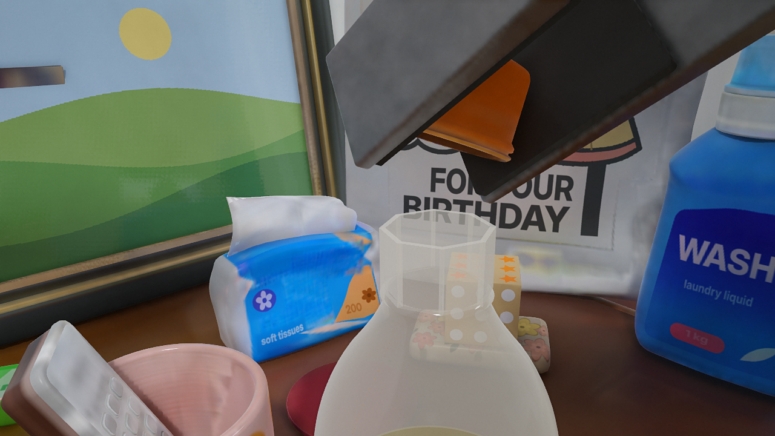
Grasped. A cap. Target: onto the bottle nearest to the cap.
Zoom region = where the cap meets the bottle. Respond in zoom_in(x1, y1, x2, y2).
zoom_in(370, 110, 600, 340)
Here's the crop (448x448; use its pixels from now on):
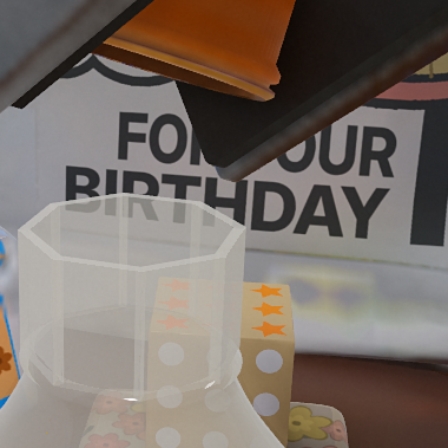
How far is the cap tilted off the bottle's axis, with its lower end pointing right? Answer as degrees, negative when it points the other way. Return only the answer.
-16
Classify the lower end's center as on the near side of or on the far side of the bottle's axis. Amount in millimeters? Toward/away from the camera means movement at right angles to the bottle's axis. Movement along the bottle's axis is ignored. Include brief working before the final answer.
Lower end at (132, 60), bottle at (132, 227)
Gap along the axis ≈ 21.3 mm
Pushed straight on, it lands at (128, 230)
Its miss has a component of 2.7 px to the near side
Scale that way ≈ 2.79 px/mm
Offset = 2.7 / 2.79 = 1.0 mm
So: near side, 1.0 mm
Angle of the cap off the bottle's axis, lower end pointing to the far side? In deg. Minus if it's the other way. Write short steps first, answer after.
If it were straight, the cap would be seen about 78° from end-on
It's seen about 93° from end-on
Its top leans 93 - 78 = 15° to the far side, so its lower end points to the near side
So: -15
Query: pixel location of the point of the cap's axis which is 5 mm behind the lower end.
(145, 19)
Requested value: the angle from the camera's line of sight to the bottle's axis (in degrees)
70°
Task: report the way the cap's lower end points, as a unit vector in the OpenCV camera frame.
[-0.30, 0.95, 0.11]
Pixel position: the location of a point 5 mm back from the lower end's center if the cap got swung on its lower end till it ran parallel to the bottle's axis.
(133, 17)
